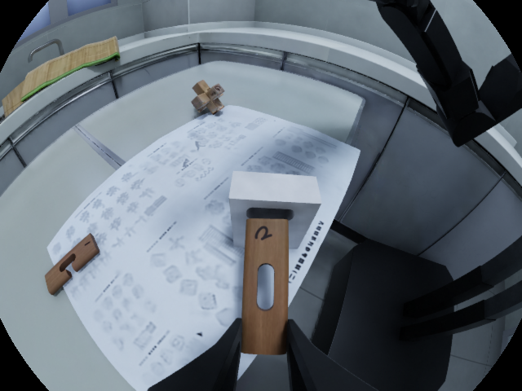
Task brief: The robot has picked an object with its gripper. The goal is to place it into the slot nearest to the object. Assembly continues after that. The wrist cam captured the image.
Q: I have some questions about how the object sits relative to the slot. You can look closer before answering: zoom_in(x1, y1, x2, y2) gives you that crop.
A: zoom_in(170, 141, 420, 391)
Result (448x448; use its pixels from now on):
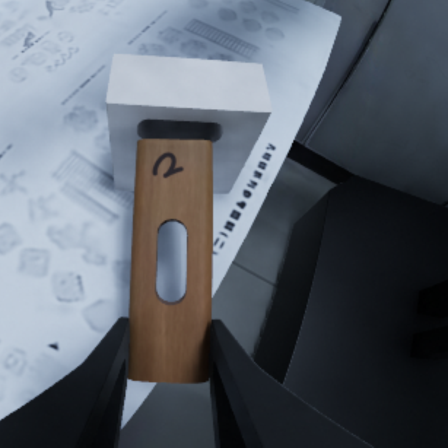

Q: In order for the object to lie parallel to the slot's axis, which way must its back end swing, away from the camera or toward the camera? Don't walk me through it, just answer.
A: toward

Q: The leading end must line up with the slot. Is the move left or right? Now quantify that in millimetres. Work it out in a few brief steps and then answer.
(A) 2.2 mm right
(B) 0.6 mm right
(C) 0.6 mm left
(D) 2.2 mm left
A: Leading end at (174, 143), slot at (180, 131)
Gap along the axis ≈ 5.5 mm
Pushed straight in, it lands at (174, 131)
Its miss has a component of 5.6 px left
Scale that way ≈ 2.56 px/mm
Offset = 5.6 / 2.56 = 2.2 mm
Final answer: A
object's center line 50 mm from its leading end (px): (171, 277)
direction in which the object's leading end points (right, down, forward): [0.03, -0.91, 0.42]
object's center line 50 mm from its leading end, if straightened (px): (173, 274)
